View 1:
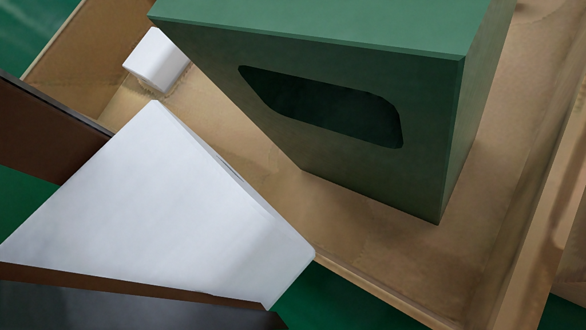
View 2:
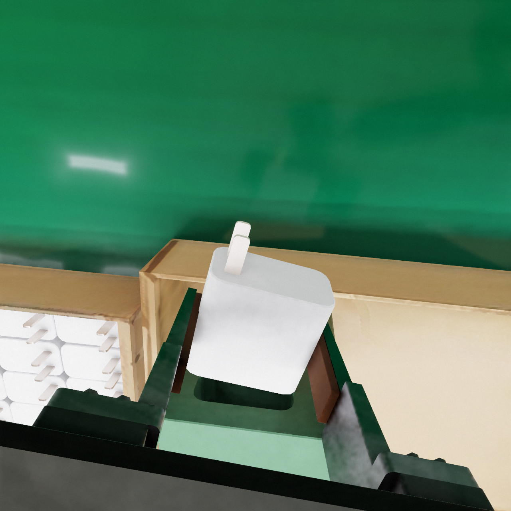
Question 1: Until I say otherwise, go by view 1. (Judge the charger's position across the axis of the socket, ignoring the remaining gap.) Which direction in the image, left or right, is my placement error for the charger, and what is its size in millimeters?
Left, 12.0 mm
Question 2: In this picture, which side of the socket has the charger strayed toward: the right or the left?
It has strayed toward the left.
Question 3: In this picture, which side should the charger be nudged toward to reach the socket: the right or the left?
It should be nudged toward the right.
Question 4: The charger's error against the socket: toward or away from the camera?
Toward
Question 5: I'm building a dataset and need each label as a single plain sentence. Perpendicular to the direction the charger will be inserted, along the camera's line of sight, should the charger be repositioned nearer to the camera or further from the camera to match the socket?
It should be repositioned further from the camera.
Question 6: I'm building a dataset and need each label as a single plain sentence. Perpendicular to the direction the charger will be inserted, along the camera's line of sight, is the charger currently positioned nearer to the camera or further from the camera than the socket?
It is positioned nearer to the camera.
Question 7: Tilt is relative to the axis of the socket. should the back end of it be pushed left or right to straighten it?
right
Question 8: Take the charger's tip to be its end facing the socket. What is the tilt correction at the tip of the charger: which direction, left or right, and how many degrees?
Left, 14°
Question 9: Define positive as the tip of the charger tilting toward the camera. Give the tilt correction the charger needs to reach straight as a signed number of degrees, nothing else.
-4
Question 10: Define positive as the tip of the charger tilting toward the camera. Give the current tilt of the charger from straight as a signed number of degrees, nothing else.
4
